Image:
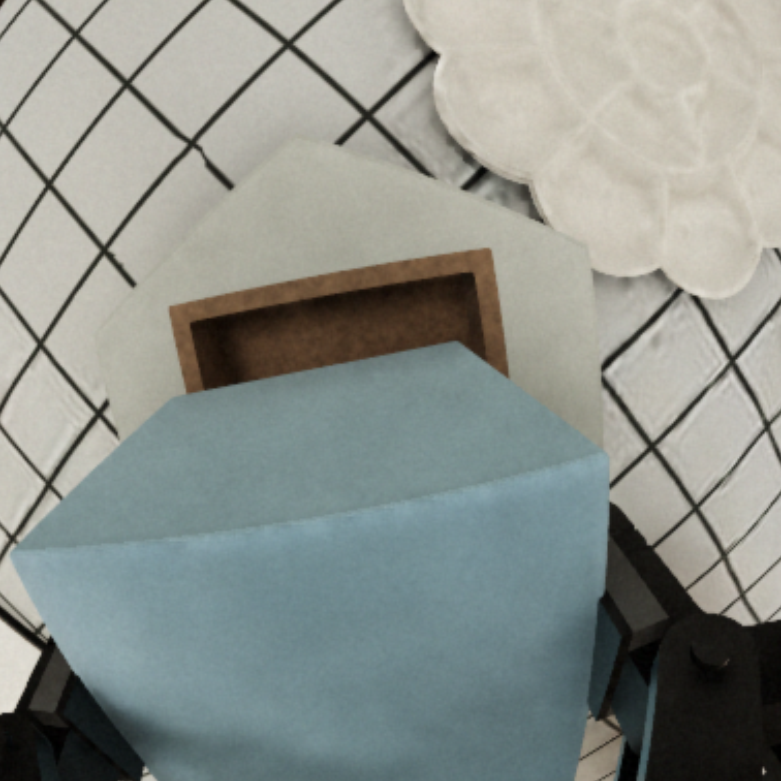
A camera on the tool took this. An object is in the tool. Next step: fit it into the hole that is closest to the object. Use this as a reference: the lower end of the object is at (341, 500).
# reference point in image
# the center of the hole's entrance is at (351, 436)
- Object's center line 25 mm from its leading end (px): (342, 554)
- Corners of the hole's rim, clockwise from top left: (187, 322), (474, 270), (503, 535), (251, 565)
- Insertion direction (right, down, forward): [0.07, -0.21, 0.98]
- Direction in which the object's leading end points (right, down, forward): [-0.03, -0.22, 0.97]
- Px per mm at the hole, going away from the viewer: 3.6
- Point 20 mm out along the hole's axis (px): (345, 466)
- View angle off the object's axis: 28.1°
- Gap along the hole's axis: 6.8 mm
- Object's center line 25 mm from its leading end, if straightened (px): (330, 552)
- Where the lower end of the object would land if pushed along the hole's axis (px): (343, 488)
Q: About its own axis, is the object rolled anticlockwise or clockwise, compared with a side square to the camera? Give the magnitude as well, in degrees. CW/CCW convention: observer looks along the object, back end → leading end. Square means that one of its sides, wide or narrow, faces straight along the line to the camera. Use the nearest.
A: 10.4° anticlockwise
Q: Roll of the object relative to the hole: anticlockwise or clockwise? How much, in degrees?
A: 0.8° anticlockwise
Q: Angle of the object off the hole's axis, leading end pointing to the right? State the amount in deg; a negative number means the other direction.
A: -5.9
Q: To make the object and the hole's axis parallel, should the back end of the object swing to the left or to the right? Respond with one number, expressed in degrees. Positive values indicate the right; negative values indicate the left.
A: -5.9
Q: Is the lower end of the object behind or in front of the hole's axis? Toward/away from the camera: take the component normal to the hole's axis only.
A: Behind
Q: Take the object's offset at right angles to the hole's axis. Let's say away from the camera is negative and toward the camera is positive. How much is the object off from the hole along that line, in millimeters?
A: -15.4 mm
